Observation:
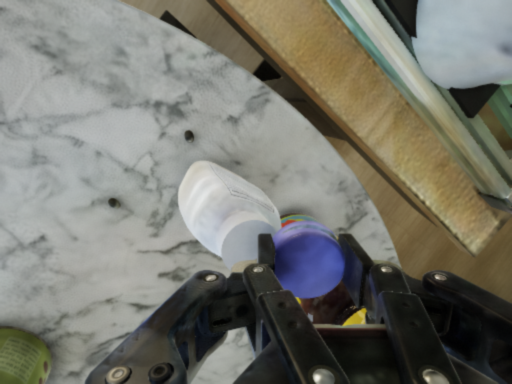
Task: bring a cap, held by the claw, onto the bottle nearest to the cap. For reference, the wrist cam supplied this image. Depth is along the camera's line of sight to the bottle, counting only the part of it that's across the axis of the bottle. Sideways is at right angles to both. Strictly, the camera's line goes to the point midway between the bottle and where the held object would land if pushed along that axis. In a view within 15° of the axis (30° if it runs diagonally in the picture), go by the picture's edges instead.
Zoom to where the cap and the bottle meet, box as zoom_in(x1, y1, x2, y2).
zoom_in(180, 110, 440, 370)
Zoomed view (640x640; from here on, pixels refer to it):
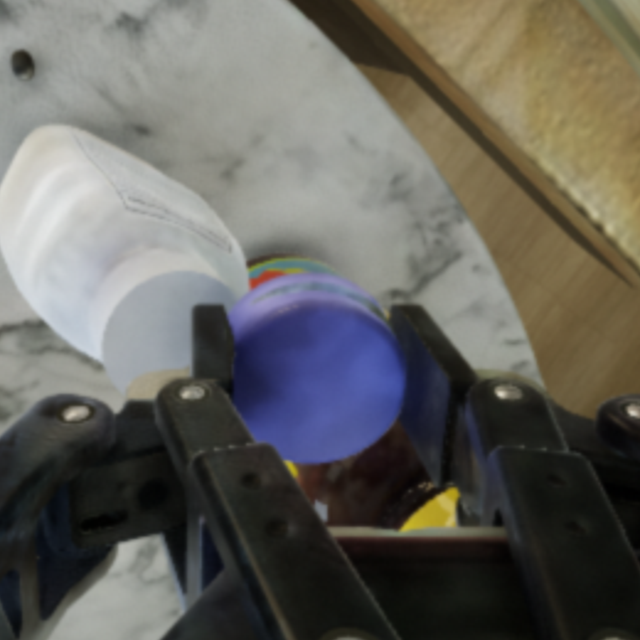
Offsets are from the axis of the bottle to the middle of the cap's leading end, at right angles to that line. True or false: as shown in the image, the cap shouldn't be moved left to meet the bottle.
False
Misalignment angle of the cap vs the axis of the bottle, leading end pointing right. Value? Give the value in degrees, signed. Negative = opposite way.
16
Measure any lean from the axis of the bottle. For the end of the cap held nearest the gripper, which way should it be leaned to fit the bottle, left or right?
right
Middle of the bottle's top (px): (176,342)
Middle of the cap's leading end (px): (304,350)
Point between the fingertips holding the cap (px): (303,341)
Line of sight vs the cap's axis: 35 degrees
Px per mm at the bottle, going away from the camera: 3.8
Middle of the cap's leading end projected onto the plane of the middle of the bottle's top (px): (279,323)
